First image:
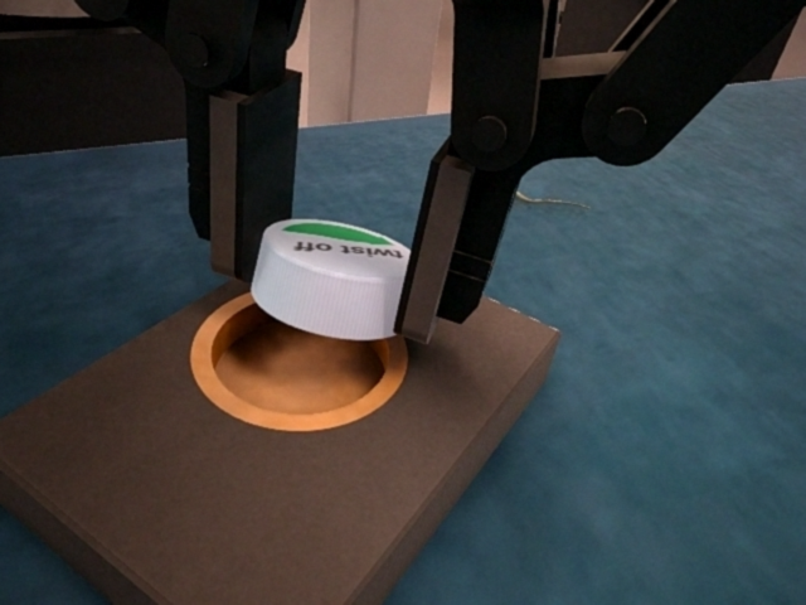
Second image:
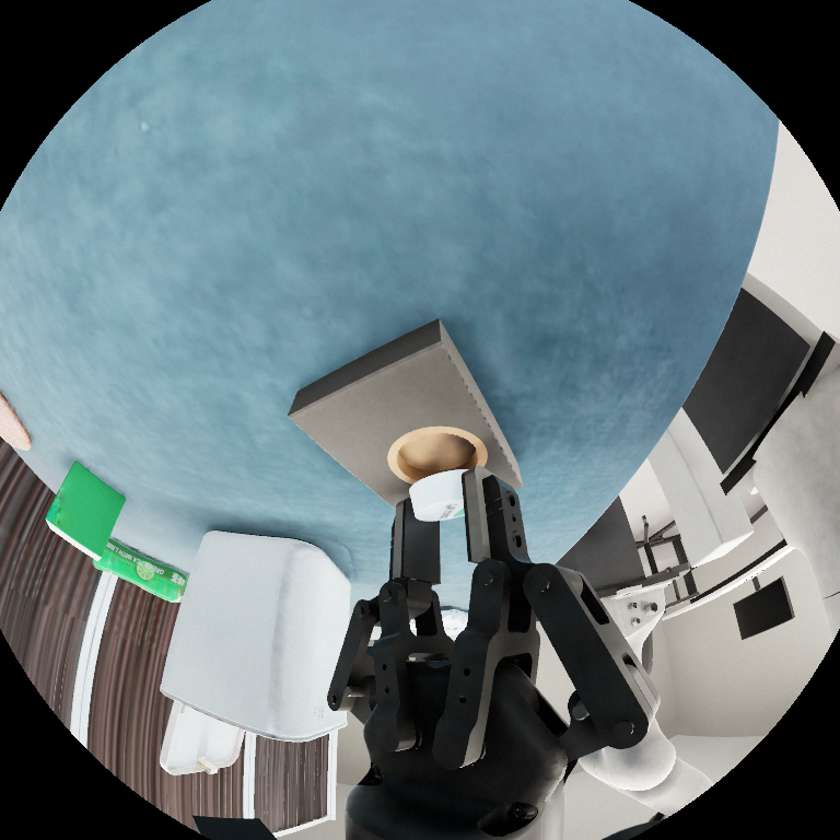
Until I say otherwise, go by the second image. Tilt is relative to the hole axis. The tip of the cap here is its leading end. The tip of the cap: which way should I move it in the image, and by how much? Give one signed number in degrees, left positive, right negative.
-8.9°
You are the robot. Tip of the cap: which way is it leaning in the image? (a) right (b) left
b
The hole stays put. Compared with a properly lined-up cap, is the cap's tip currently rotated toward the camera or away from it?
The tip is rotated 14.8° toward the camera.
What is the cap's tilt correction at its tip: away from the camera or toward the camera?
The tip needs 14.8° away from the camera.
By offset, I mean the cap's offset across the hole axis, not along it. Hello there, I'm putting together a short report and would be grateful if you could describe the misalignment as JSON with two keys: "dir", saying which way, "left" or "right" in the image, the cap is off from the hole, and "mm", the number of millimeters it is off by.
{"dir": "right", "mm": 3.3}
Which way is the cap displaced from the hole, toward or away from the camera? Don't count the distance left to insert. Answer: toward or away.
away
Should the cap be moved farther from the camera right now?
No
